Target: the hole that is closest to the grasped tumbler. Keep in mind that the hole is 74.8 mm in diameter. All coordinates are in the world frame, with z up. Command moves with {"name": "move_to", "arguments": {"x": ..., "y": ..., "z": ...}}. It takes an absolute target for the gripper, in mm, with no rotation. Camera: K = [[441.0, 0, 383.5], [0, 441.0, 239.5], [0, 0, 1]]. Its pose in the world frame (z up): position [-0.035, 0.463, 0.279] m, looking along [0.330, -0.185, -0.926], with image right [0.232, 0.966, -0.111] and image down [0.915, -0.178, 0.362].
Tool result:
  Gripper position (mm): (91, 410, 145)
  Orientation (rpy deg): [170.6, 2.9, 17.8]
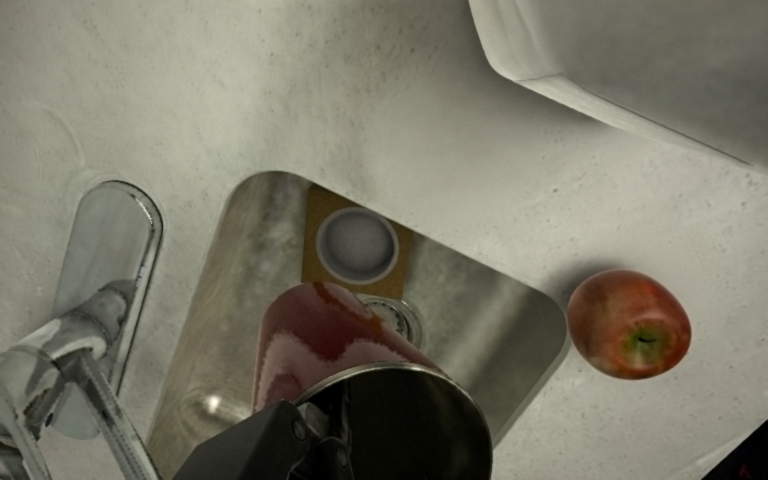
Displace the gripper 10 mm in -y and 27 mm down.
{"name": "move_to", "arguments": {"x": 91, "y": 400, "z": 118}}
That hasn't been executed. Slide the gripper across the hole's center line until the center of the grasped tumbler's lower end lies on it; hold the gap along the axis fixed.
{"name": "move_to", "arguments": {"x": 100, "y": 406, "z": 145}}
